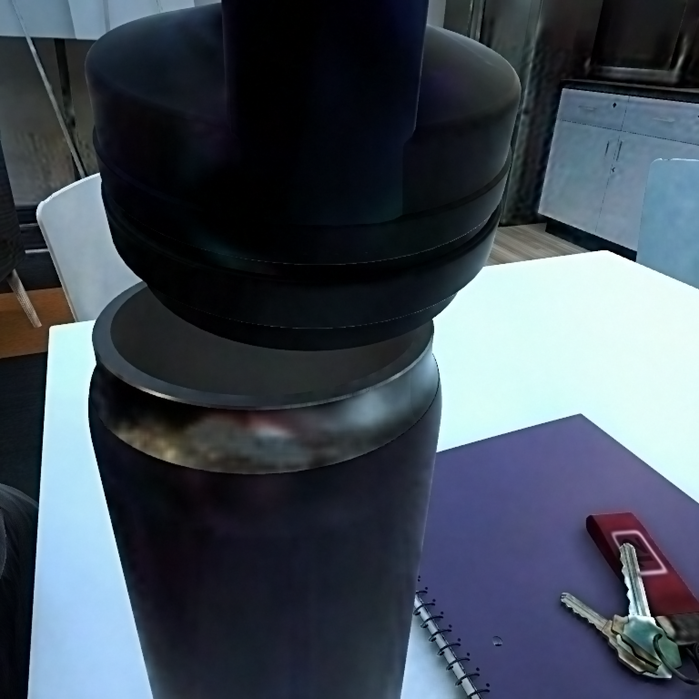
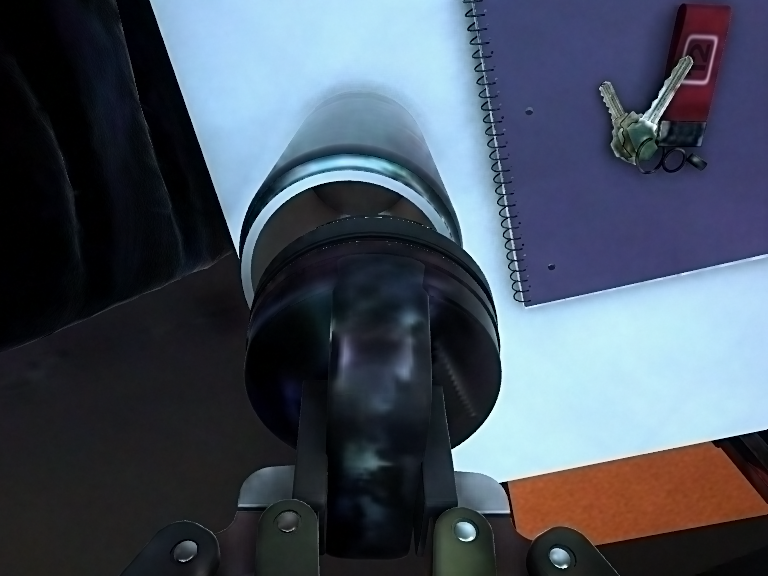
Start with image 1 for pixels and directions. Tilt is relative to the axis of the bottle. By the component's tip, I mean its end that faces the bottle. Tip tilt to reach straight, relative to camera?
13° toward the camera.
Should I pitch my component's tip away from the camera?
No.
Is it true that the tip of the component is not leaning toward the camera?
Yes
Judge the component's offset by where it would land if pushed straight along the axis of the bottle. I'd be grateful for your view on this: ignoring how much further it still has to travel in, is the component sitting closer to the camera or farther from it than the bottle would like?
closer
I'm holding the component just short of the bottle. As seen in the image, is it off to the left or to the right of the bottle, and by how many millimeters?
To the right, 9 mm
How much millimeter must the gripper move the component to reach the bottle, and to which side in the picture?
9 mm to the left
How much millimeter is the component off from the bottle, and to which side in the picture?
9 mm to the right
